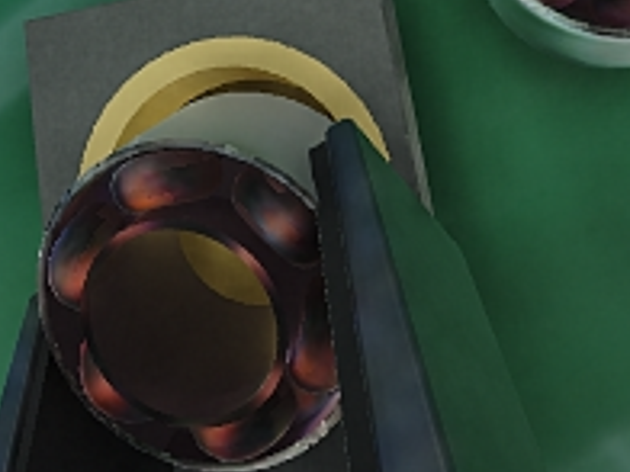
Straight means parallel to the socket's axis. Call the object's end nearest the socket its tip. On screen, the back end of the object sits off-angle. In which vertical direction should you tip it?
Up
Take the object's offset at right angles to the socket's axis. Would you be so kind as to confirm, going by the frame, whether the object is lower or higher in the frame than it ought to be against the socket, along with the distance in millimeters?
Lower, 4.7 mm
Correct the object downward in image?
No
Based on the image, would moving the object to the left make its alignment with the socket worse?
No
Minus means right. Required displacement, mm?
6.3 mm
